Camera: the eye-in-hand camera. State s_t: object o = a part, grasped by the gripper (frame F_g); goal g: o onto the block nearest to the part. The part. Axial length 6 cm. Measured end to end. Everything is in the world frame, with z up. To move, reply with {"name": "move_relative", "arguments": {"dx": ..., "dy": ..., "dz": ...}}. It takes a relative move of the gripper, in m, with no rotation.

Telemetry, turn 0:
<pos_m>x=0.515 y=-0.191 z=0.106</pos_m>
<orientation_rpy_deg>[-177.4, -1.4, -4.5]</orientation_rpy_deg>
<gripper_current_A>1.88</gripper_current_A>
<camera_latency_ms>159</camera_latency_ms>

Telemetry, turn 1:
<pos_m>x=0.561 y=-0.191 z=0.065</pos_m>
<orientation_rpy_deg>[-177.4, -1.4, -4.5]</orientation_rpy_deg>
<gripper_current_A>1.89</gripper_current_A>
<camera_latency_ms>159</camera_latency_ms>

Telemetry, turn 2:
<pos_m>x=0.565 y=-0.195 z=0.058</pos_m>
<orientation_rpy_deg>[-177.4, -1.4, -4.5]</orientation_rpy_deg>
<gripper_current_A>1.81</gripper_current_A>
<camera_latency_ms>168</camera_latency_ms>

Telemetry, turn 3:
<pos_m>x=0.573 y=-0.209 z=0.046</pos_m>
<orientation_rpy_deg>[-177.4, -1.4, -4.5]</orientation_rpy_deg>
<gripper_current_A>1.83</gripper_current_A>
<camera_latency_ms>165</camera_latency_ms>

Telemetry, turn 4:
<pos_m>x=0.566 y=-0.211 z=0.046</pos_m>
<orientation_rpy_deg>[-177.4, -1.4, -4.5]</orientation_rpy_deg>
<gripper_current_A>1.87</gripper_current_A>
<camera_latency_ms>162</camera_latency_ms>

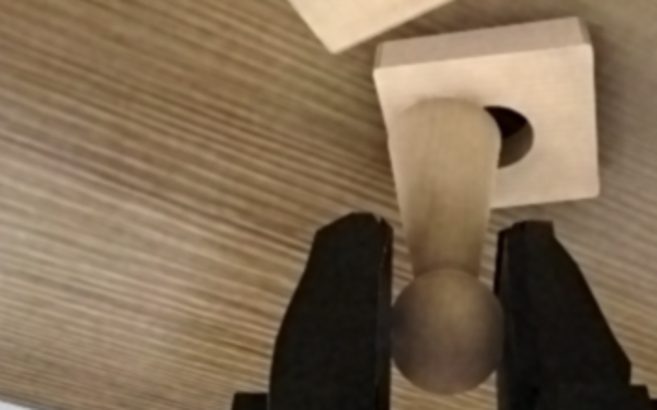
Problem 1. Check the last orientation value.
[-177.4, -1.4, -4.5]

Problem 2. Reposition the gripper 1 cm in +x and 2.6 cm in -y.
{"name": "move_relative", "arguments": {"dx": 0.010, "dy": -0.026, "dz": 0.000}}

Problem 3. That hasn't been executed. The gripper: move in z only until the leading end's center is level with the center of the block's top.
{"name": "move_relative", "arguments": {"dx": 0.000, "dy": 0.000, "dz": -0.001}}
